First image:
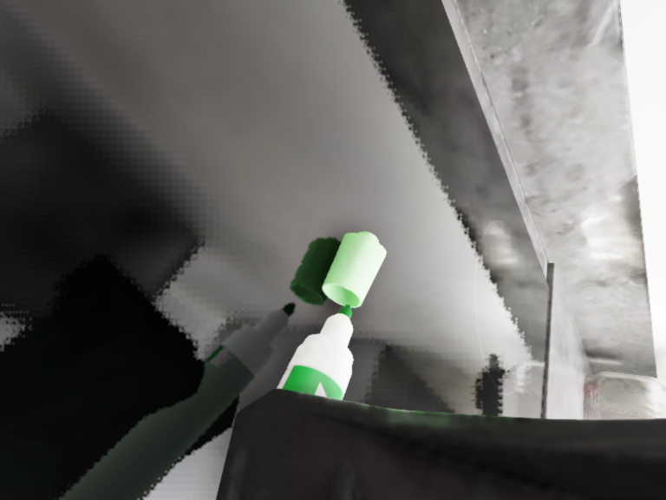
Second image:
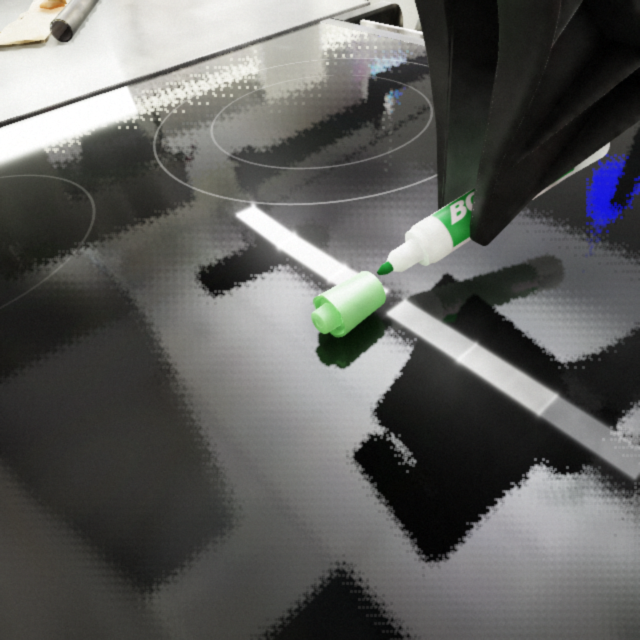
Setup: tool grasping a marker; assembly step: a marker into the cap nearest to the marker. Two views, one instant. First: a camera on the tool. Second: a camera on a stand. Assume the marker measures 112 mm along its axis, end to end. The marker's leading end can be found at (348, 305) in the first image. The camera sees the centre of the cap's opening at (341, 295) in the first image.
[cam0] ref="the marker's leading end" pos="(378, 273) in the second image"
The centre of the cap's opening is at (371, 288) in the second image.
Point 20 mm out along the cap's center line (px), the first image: (317, 346)
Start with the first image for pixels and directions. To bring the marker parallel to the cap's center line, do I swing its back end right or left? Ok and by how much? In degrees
0°
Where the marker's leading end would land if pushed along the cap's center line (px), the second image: (371, 278)
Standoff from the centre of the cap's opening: 3.9 mm
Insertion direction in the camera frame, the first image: [0.40, -0.76, 0.52]
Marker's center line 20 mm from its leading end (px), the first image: (327, 353)
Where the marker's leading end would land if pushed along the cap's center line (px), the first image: (352, 296)
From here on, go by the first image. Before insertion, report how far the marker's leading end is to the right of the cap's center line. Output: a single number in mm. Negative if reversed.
3.7
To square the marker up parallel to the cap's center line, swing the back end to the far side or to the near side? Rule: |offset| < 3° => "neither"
Far side
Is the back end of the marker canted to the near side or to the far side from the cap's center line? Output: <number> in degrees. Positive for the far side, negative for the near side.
-16
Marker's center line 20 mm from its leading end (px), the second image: (418, 247)
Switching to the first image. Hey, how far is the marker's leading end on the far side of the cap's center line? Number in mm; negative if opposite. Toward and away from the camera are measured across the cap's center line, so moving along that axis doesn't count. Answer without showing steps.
-3.4
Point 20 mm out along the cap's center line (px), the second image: (406, 265)
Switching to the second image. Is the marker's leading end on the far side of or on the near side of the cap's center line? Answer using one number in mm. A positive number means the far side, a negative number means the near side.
-3.6
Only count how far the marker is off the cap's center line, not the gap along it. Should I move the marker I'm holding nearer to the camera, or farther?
I should move it farther.
